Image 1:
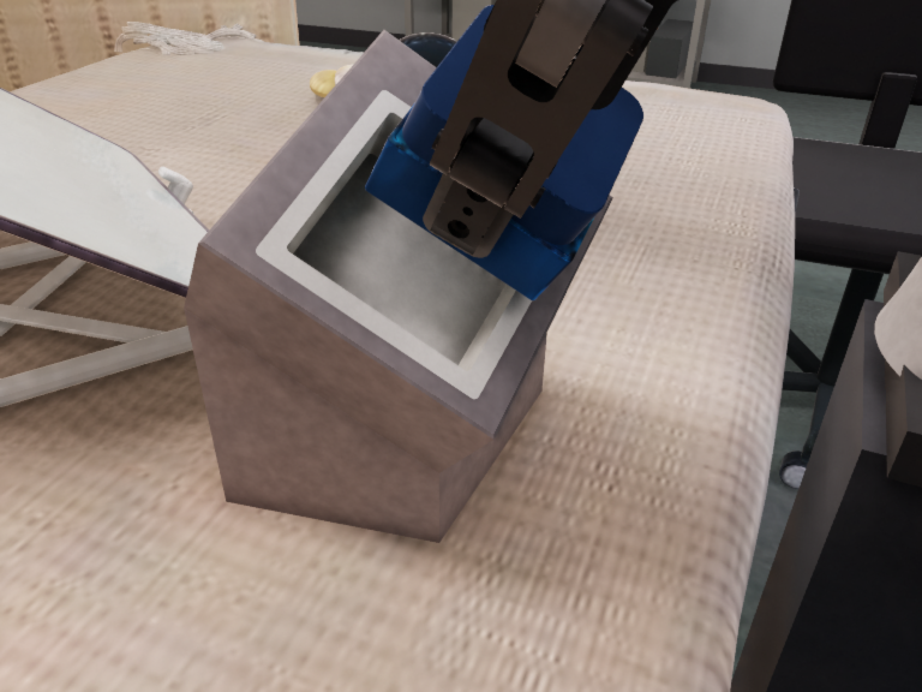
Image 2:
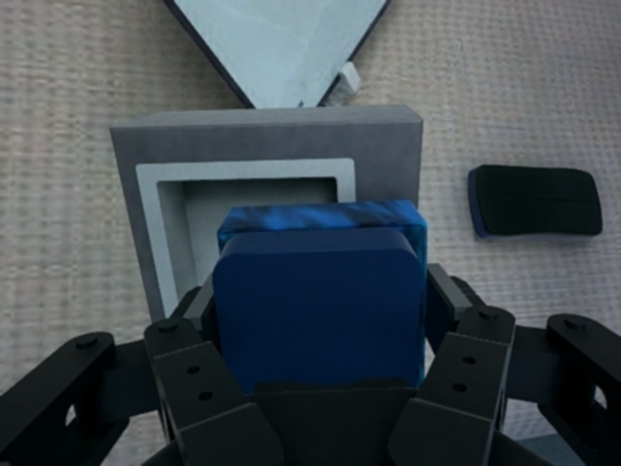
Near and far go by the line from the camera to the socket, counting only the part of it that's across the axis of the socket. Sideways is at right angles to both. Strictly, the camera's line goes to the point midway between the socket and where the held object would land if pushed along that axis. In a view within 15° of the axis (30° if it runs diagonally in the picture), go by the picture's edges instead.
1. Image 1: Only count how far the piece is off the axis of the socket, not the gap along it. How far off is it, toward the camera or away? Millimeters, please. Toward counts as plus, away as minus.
-27.9 mm
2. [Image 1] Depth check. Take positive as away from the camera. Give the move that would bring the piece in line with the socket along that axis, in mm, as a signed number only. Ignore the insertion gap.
-27.9
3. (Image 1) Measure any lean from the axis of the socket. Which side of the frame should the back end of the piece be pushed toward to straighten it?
Right
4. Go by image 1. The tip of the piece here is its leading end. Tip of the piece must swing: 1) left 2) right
1
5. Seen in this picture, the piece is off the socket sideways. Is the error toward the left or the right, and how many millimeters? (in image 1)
Toward the right, 5.4 mm
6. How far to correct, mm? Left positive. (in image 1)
5.4 mm
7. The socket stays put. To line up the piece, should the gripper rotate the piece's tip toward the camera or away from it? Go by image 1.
Rotate the tip 4° away from the camera.
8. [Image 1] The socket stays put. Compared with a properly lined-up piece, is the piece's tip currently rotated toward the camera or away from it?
The tip is rotated 4° toward the camera.
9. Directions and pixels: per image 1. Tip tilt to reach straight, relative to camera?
4° away from the camera.
